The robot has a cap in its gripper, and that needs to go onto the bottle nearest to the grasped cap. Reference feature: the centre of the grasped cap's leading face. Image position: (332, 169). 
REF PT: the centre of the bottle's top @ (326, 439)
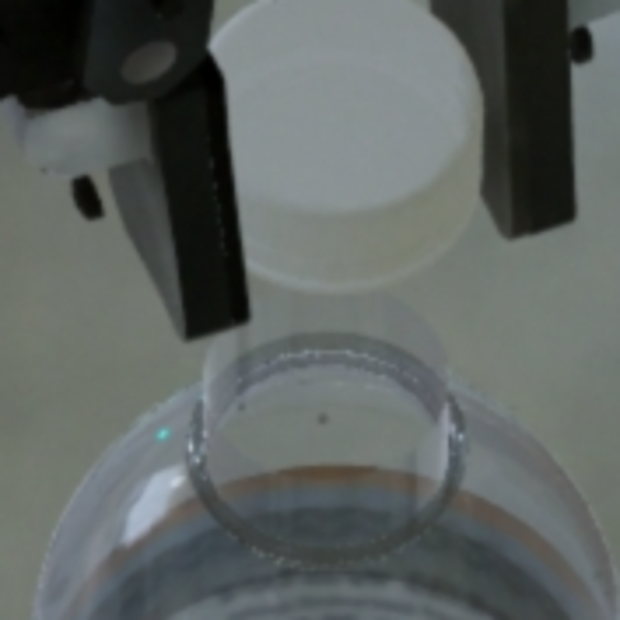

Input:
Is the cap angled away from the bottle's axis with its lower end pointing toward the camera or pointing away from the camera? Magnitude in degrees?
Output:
away, 5°

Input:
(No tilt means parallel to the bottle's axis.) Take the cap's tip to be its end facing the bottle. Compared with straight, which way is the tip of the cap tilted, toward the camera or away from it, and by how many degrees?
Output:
Away from the camera, 5°

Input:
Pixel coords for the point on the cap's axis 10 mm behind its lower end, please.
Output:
(336, 111)

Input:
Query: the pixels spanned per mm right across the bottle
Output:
9.9

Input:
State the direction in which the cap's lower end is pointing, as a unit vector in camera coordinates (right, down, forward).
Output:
[-0.03, 0.54, 0.84]

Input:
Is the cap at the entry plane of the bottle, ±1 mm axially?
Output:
no

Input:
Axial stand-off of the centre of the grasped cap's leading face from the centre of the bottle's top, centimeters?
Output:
4.3 cm

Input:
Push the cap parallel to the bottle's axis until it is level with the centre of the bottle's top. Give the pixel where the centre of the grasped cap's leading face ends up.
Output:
(334, 436)

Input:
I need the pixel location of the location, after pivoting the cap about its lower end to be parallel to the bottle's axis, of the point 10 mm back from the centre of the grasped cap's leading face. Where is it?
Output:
(331, 104)

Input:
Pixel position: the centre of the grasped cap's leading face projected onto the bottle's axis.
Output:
(324, 172)
